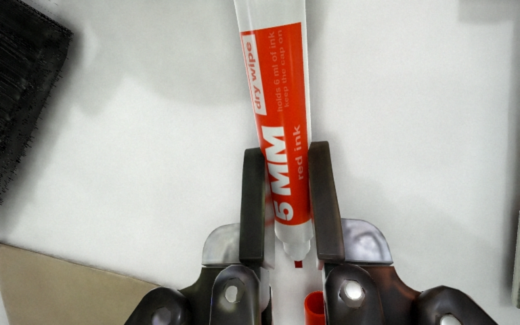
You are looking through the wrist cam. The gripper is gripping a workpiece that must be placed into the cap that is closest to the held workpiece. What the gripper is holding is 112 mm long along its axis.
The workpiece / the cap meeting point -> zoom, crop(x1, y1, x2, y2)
crop(190, 135, 380, 325)
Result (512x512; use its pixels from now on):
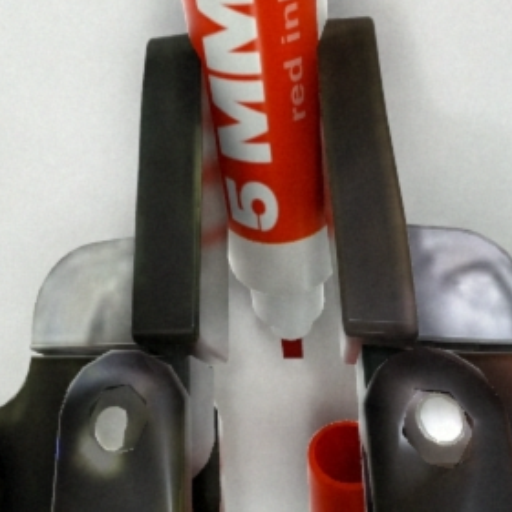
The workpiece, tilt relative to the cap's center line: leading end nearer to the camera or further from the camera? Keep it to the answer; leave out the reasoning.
further
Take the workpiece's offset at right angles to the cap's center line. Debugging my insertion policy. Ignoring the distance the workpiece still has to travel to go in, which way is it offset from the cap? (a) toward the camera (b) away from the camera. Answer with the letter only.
a
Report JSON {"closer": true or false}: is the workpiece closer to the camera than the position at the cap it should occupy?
{"closer": true}
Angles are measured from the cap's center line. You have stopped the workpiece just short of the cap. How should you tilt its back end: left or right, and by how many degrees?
Left, 2°
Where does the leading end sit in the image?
(293,350)
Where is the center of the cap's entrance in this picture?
(348,453)
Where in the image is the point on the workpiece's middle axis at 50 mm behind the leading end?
(264,93)
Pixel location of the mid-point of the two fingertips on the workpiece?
(263,63)
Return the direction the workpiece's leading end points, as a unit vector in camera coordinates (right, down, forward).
[0.15, 0.86, 0.48]
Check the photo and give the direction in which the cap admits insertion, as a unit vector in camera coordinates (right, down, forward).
[0.17, 0.93, 0.32]
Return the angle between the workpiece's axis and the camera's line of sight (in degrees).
39°
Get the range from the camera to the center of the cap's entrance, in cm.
14.4 cm
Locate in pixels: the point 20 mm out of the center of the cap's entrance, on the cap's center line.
(337,364)
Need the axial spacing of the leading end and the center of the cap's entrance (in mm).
25.8 mm
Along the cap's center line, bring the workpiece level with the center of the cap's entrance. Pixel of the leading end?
(311,467)
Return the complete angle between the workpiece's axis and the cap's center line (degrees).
10°
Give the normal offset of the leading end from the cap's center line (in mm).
7.3 mm
